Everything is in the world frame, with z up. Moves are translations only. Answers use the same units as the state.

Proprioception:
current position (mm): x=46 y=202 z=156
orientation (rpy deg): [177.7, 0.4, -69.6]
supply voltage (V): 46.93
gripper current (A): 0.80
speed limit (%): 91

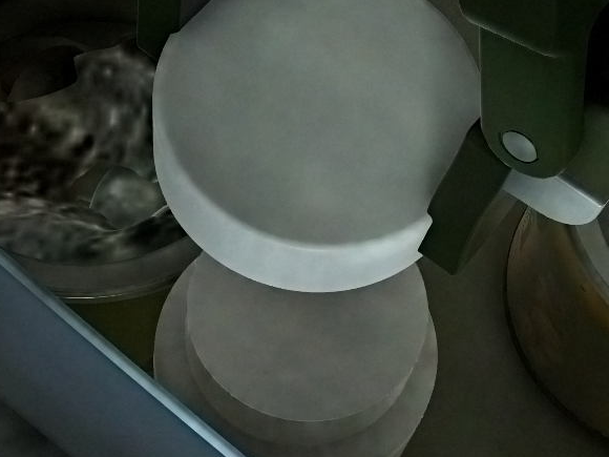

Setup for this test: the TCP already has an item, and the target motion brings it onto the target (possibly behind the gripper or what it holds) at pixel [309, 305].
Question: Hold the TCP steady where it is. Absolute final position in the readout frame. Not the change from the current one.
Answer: x=46 y=202 z=156
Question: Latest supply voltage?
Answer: 46.93 V
